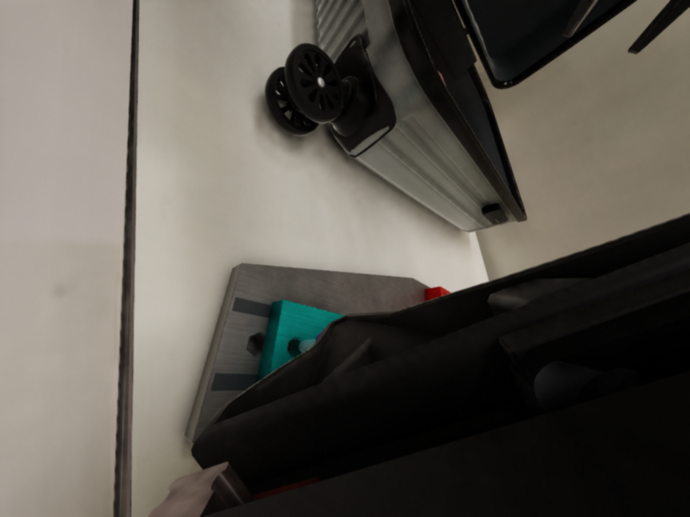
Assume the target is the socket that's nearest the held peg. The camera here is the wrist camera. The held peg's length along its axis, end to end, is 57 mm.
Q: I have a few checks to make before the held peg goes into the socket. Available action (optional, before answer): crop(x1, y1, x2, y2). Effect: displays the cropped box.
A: crop(230, 290, 330, 390)
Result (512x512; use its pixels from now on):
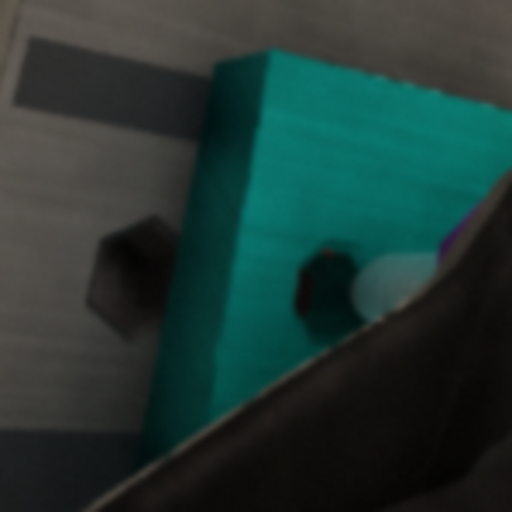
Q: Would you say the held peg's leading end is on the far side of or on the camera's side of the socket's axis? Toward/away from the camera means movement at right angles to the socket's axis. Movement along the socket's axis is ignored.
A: far side
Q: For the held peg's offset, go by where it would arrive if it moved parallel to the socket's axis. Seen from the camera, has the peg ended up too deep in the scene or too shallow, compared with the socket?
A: Too deep
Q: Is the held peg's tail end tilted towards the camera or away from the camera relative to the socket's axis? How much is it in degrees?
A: 0°
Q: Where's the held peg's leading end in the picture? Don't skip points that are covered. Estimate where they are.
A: (368,291)
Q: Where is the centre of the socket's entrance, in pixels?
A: (336,292)
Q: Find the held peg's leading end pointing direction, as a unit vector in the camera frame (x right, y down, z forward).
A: [-0.70, 0.24, 0.67]
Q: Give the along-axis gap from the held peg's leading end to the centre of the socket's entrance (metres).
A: 0.0039 m
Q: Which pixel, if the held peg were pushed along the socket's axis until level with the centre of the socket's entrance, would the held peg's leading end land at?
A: (349,291)
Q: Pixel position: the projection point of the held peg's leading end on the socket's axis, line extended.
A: (355,292)
